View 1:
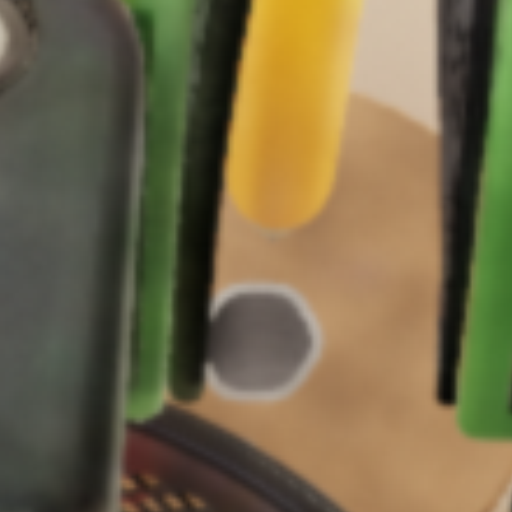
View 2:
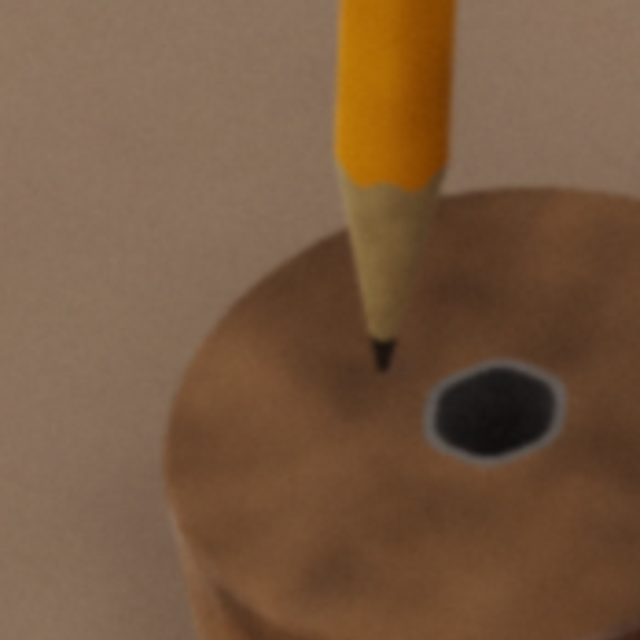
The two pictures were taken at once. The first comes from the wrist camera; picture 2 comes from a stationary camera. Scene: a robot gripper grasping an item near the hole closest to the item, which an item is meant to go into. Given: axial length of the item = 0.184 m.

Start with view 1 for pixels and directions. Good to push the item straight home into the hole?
No. Tilt the item's upper end 2.1° left and 9.5° away from the camera, pivoting on its leading end. Shift the item 1.7 mm left and 6.9 mm towards the camera. Then push it straight in.
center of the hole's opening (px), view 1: (257, 341)
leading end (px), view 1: (273, 237)
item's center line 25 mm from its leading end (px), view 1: (282, 154)
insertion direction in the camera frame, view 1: [-0.07, 0.54, 0.84]
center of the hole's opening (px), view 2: (494, 412)
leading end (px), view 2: (382, 370)
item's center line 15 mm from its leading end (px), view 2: (390, 191)
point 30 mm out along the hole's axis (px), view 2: (435, 63)
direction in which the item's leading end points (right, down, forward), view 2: [-0.05, 0.78, 0.62]
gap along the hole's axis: 3.0 mm
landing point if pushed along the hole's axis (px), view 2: (388, 404)
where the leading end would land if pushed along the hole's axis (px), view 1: (274, 252)
